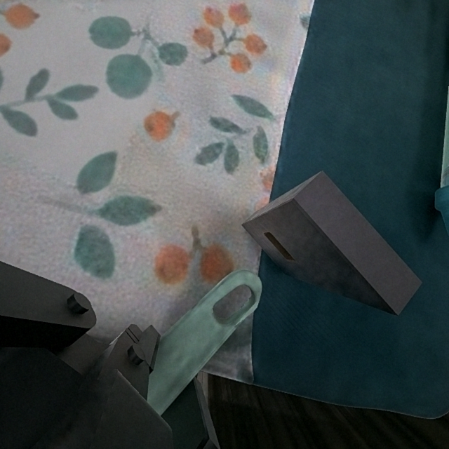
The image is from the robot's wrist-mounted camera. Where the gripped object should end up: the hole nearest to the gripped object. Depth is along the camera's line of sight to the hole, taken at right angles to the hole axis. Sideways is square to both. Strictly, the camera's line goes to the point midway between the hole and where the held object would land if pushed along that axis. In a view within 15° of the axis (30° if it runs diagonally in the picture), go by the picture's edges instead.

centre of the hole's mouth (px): [278, 246]
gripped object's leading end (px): [256, 274]
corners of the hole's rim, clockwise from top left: [262, 233], [270, 231], [295, 260], [286, 259]
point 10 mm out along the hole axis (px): [265, 259]
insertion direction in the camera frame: [0.74, -0.65, 0.17]
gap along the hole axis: 19.7 mm
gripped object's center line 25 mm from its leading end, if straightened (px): [217, 313]
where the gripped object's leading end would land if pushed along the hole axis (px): [283, 246]
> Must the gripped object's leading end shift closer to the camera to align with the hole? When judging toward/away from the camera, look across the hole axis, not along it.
no
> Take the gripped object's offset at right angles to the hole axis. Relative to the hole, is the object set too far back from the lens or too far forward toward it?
Too far forward toward the lens, 4.5 mm.
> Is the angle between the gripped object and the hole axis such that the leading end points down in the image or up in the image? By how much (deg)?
0°
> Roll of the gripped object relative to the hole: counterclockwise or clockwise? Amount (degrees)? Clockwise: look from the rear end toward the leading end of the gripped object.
1° counterclockwise
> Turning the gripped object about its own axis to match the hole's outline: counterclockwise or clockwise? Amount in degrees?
1° clockwise
